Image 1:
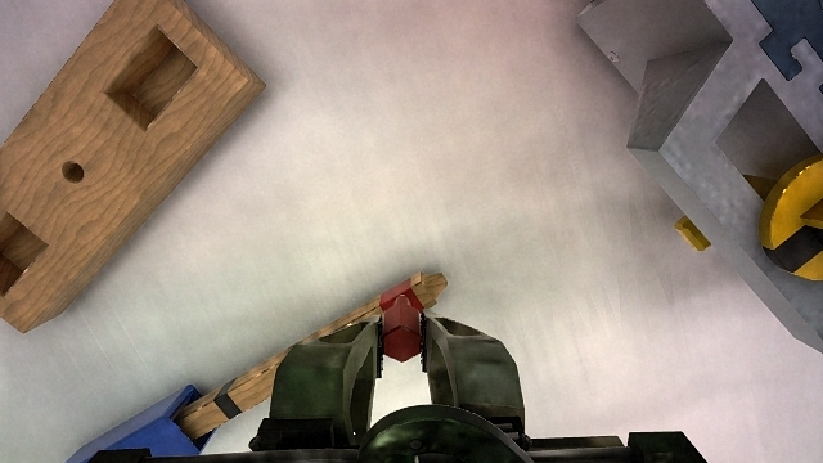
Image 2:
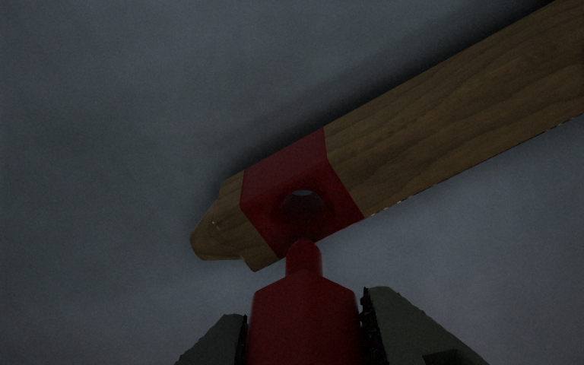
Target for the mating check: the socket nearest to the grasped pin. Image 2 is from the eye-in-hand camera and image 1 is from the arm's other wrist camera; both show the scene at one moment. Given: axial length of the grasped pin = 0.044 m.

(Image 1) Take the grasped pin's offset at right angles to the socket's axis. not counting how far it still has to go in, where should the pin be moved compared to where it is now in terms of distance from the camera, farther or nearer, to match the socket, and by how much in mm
farther, 7 mm
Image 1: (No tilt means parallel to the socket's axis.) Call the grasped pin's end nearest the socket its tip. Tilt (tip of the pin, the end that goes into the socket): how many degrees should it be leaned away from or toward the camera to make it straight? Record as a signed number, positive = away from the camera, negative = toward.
4°
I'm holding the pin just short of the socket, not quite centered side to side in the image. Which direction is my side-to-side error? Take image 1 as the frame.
Leftward.
